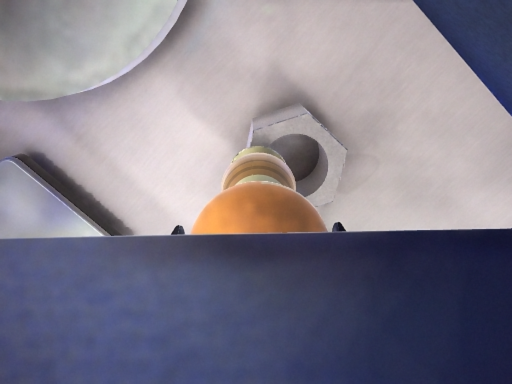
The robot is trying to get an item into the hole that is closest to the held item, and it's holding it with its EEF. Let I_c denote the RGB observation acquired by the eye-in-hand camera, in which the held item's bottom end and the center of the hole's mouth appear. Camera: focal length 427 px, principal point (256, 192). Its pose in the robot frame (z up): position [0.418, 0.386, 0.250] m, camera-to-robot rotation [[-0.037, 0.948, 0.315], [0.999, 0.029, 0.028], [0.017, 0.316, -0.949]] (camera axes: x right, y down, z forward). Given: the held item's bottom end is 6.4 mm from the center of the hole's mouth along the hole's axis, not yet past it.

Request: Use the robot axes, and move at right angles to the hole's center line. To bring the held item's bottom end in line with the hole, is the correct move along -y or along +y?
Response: +y
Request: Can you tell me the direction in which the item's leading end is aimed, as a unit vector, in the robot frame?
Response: [-0.01, 0.02, -1.00]
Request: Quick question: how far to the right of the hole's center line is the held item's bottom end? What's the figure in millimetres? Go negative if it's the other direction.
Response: -18.8
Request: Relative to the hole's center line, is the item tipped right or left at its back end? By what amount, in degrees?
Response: Left, 1°
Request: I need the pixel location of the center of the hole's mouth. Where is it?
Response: (294, 167)
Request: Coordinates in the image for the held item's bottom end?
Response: (258, 175)
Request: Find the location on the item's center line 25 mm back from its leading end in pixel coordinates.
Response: (258, 191)
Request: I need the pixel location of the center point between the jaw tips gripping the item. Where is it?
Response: (258, 235)
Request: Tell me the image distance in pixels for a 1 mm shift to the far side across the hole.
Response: 1.9
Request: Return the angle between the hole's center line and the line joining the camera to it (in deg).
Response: 16°
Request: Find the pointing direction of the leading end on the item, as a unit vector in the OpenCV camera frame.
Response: [0.00, -0.33, 0.94]
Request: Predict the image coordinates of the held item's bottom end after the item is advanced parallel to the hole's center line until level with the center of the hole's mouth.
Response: (257, 171)
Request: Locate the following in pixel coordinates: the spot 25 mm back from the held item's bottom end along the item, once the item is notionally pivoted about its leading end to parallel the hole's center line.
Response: (259, 191)
